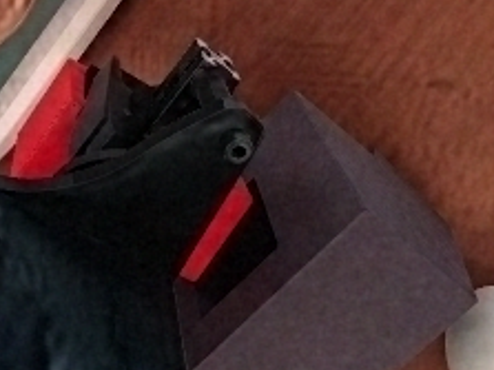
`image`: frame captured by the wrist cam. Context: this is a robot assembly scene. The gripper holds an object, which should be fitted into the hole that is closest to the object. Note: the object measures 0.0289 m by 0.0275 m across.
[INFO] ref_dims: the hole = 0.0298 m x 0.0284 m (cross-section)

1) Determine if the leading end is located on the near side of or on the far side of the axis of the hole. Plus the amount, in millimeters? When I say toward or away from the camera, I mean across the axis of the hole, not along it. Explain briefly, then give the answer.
Leading end at x=212, y=210, hole at x=229, y=243
Gap along the axis ≈ 5.7 mm
Pushed straight in, it lands at x=226, y=220
Its miss has a component of 13.8 px to the far side
Scale that way ≈ 1.98 px/mm
Offset = 13.8 / 1.98 = 7.0 mm
So: Far side, 7.0 mm
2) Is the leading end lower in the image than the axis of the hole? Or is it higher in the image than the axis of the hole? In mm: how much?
Higher, 4.4 mm
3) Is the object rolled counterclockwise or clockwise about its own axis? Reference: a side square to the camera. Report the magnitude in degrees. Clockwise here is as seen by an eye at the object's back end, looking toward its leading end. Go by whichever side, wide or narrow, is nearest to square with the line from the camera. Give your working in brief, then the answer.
Across its leading end, its midline runs from x=185, y=248 to x=240, y=171
Square to the camera, that would run from x=192, y=259 to x=231, y=163
So it's rolled about 25° clockwise
So: Clockwise, 25°
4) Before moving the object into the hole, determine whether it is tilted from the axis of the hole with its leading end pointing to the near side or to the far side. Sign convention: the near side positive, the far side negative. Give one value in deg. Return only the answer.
0
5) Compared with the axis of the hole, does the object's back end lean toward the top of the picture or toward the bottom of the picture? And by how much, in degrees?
Down, 8°
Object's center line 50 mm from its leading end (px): x=70, y=133
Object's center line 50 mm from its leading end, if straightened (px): x=84, y=111
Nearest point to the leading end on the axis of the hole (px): x=214, y=232
